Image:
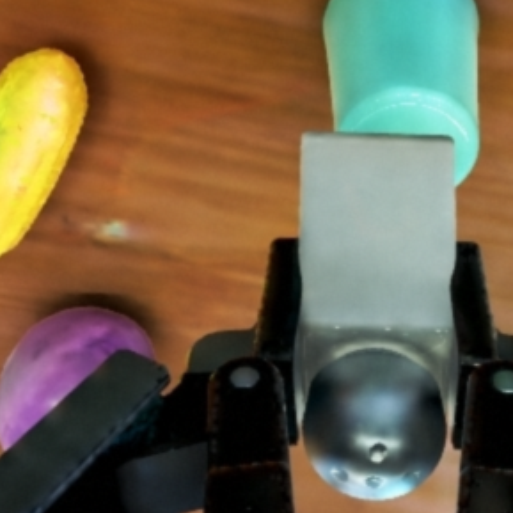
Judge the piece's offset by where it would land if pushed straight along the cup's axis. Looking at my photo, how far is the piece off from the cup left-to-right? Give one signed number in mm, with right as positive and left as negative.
-8.4 mm

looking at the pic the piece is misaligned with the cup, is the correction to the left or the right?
to the right

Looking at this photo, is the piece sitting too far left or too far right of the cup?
It's sitting too far left.

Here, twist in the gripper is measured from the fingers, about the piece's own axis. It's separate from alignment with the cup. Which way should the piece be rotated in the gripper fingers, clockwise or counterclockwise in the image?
Counterclockwise

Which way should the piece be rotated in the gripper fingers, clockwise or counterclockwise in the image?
Counterclockwise

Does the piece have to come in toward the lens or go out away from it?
out

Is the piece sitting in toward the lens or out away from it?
in

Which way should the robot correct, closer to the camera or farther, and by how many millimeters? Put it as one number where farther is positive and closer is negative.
+8.4 mm
